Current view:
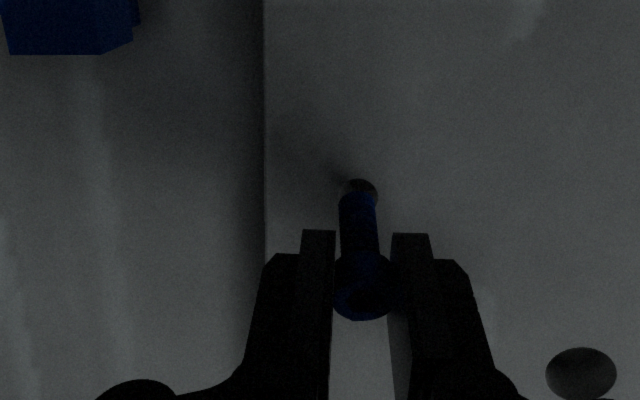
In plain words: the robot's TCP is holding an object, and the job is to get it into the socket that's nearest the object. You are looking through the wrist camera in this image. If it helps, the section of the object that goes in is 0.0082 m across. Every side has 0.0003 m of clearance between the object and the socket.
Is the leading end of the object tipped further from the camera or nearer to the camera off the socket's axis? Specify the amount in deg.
nearer, 16.4 degrees
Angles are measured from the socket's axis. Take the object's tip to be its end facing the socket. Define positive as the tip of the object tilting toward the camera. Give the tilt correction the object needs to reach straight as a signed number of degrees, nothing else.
-16.4
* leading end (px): [356, 203]
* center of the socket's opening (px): [358, 196]
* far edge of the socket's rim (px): [353, 213]
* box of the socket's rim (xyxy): [339, 179, 377, 214]
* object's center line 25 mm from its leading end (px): [363, 289]
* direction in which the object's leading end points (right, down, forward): [-0.01, -0.68, 0.73]
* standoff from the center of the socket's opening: 4.7 mm
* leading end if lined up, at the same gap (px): [356, 205]
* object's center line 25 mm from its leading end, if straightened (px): [342, 257]
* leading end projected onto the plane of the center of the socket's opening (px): [358, 195]
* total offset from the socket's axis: 0.4 mm
